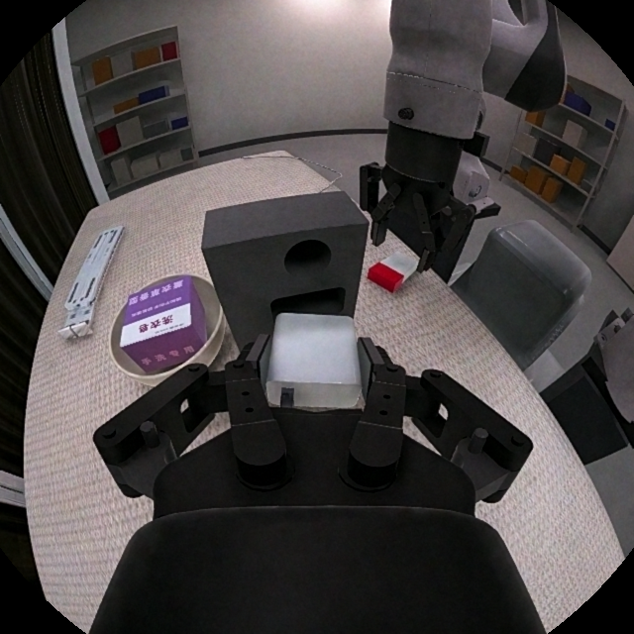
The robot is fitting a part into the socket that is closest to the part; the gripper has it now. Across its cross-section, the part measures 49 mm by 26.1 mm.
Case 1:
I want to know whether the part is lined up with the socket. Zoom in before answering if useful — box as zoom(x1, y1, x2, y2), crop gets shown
zoom(200, 220, 410, 430)
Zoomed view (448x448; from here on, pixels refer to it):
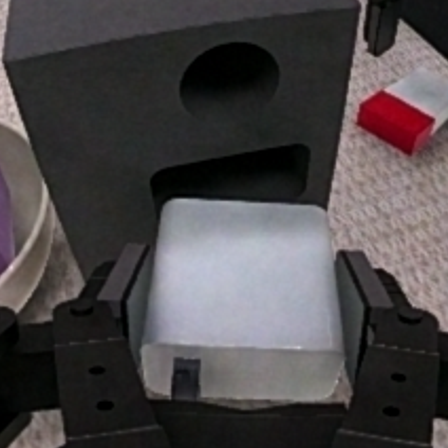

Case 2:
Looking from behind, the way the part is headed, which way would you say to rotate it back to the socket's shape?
Counterclockwise.

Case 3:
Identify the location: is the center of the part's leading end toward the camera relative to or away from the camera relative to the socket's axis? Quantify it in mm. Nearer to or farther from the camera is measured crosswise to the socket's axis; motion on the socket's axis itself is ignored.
Away, 4.7 mm

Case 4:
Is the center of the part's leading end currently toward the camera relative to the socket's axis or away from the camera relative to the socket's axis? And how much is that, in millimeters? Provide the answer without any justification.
Away, 4.7 mm

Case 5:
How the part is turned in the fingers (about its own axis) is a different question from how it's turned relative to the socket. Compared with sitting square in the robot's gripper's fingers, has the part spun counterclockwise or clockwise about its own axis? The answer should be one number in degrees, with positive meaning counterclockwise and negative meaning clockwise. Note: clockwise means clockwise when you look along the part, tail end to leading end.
-2

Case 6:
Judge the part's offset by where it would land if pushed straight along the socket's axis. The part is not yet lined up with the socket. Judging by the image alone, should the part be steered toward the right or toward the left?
Toward the right

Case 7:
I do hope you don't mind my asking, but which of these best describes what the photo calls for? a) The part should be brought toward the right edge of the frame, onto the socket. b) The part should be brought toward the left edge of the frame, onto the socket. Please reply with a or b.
a

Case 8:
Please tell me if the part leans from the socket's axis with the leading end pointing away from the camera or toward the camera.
Away

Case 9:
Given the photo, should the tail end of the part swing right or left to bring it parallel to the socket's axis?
Right

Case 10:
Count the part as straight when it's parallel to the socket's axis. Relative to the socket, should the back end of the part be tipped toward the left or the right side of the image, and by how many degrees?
Toward the right side, 13 degrees
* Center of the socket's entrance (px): [232, 185]
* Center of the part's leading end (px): [244, 232]
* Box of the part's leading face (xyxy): [161, 196, 331, 264]
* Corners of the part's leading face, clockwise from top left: [161, 196], [331, 205], [317, 264], [164, 257]
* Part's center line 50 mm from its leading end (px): [241, 378]
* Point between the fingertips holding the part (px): [244, 287]
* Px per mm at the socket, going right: 3.2
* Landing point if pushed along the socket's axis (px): [232, 195]
